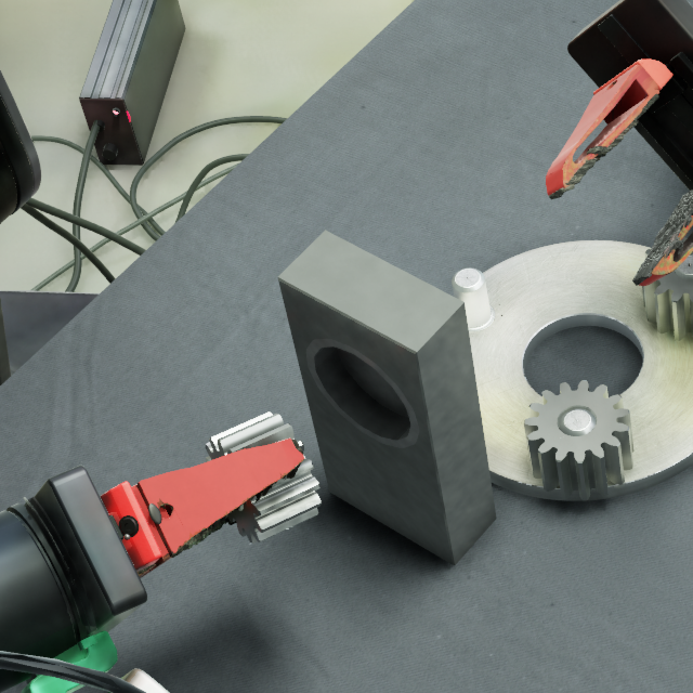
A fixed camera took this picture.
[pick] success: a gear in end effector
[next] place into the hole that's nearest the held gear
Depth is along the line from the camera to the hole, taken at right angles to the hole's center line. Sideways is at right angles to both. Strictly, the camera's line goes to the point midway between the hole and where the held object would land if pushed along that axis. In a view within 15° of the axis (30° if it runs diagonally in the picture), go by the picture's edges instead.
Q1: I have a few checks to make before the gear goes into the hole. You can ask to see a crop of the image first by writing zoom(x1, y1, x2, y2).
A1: zoom(150, 280, 460, 590)
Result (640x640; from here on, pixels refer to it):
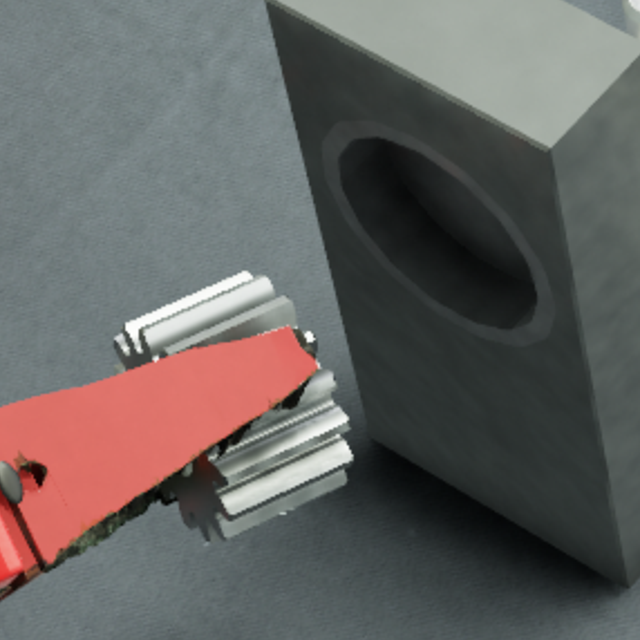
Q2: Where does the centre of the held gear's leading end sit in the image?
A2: (293, 379)
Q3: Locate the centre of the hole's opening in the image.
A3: (436, 234)
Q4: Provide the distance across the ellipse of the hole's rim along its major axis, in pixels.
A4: 254
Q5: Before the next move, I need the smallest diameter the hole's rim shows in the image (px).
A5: 106
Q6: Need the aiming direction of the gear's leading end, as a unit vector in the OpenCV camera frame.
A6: [0.85, -0.37, 0.37]
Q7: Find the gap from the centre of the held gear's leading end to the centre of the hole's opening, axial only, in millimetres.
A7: 40.1
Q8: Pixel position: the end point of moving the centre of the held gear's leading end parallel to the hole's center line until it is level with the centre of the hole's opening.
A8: (433, 232)
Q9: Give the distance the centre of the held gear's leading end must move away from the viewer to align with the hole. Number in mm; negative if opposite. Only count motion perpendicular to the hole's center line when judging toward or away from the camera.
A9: -0.4
